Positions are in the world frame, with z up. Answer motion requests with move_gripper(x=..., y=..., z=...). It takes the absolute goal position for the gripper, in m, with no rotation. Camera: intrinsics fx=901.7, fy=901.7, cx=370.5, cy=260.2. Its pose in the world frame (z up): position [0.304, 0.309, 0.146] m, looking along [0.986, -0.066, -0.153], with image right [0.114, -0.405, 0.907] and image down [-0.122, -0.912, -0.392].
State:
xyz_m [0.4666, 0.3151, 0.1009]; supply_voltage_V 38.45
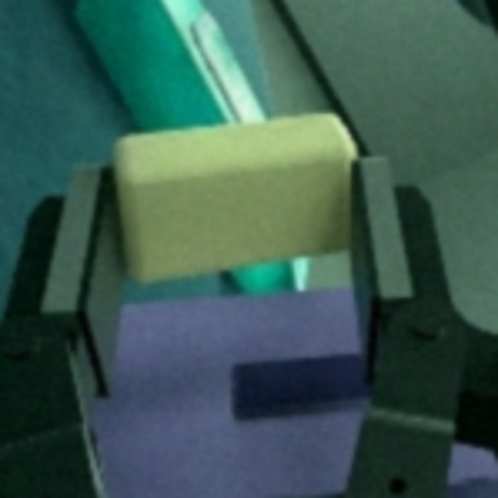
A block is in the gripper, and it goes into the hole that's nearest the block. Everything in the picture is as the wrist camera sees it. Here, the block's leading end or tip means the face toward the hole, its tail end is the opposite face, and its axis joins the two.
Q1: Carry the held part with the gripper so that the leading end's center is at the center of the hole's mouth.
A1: move_gripper(x=0.4866, y=0.2805, z=0.1016)
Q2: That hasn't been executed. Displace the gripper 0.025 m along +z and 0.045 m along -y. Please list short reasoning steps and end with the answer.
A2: Now at [0.4666, 0.3151, 0.1009]
Move by [0.0000, -0.0450, 0.0250]
x: 0.4666 + 0.0000 = 0.4666
y: 0.3151 - 0.0450 = 0.2701
z: 0.1009 + 0.0250 = 0.1259
Answer: move_gripper(x=0.4666, y=0.2701, z=0.1259)
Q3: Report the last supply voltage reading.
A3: 38.45 V
